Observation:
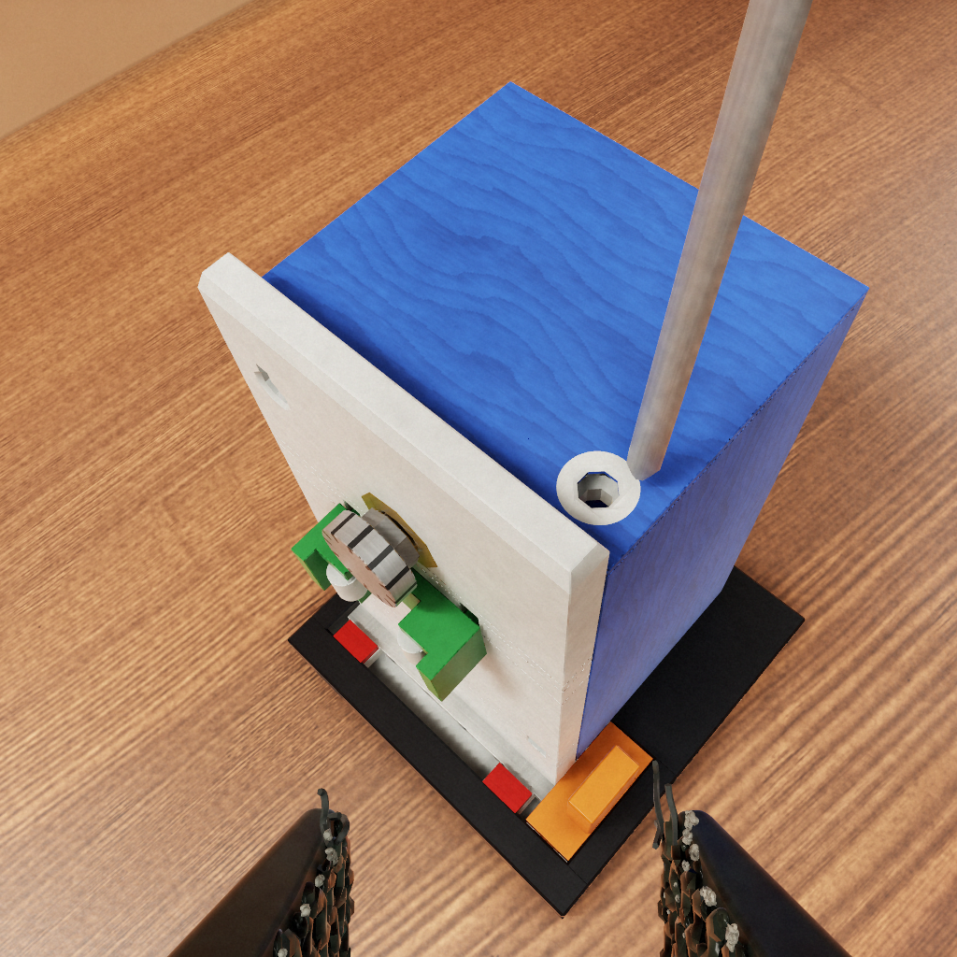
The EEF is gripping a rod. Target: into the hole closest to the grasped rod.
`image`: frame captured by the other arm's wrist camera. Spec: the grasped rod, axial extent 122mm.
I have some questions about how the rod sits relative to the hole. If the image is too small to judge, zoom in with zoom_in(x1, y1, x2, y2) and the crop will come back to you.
zoom_in(570, 370, 750, 550)
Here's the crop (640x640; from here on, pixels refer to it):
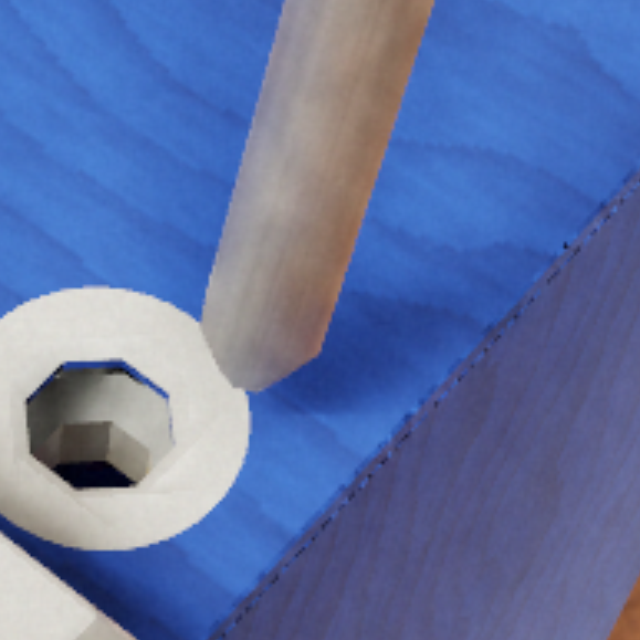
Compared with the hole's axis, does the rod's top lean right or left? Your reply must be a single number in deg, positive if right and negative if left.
3
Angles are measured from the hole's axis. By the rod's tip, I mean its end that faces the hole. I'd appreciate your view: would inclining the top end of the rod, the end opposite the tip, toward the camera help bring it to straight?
Yes
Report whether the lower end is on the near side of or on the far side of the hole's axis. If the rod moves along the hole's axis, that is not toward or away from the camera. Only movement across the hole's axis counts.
far side
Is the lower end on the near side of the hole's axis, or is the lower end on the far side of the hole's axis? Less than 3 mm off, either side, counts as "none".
none
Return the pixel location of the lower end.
(248,371)
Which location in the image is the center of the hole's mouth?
(99,416)
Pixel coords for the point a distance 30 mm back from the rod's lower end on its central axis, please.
(347,35)
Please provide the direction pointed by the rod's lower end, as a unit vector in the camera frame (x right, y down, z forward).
[-0.03, 0.58, 0.82]
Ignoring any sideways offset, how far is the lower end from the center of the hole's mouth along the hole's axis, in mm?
5 mm
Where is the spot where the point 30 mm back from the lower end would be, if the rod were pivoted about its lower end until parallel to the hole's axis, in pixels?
(304,94)
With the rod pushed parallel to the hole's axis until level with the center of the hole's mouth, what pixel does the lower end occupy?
(240,409)
